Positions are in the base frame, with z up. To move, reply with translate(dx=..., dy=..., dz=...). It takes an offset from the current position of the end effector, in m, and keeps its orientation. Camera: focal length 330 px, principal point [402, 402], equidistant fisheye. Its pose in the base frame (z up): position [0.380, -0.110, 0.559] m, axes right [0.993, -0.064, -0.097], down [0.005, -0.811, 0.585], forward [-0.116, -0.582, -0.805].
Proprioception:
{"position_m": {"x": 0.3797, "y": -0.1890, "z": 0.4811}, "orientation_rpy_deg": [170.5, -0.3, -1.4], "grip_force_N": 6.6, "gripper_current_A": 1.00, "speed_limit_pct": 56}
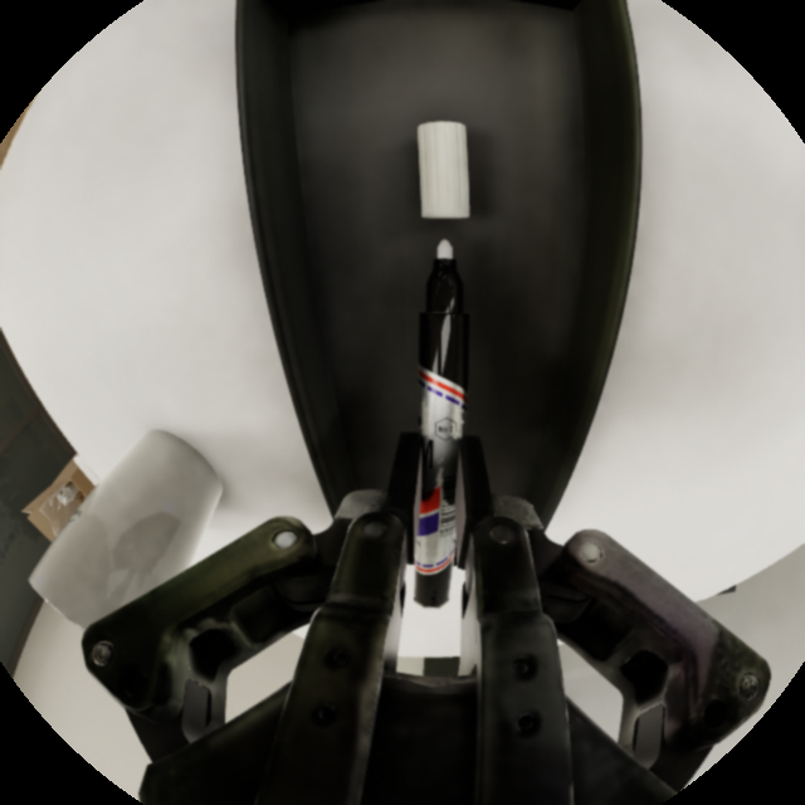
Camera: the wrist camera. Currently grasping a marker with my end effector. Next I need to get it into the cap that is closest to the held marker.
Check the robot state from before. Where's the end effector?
{"x": 0.3797, "y": -0.1890, "z": 0.4811}
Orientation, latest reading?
[170.5, -0.3, -1.4]
